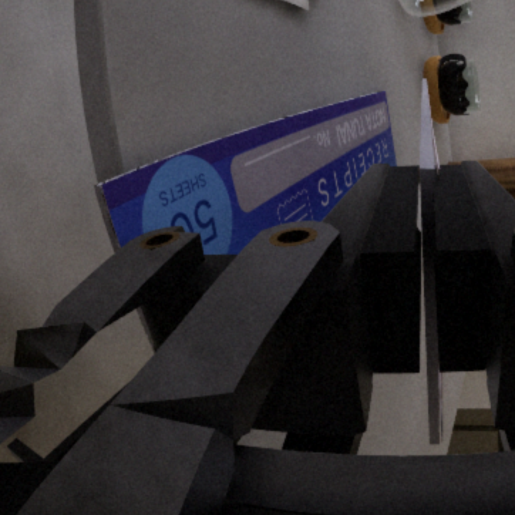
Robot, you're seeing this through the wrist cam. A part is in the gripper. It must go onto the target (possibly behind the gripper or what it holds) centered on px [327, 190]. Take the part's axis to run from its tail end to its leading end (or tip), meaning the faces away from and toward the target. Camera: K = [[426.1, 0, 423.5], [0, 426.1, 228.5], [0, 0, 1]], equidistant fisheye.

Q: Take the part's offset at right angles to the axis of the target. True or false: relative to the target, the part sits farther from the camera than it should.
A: True
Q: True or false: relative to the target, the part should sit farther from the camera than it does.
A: False
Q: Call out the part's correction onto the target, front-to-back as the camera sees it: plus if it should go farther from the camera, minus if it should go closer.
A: -14.6 mm
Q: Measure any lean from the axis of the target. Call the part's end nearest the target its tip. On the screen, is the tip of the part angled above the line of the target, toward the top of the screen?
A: Yes
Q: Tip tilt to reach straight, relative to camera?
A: 13° away from the camera.
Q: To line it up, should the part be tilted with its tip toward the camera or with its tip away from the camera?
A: Tilt it 13° with its tip away from the camera.
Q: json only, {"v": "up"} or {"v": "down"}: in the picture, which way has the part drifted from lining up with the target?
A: {"v": "up"}
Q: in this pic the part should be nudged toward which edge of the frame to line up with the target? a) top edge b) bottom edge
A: b
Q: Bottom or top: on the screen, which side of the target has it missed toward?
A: top
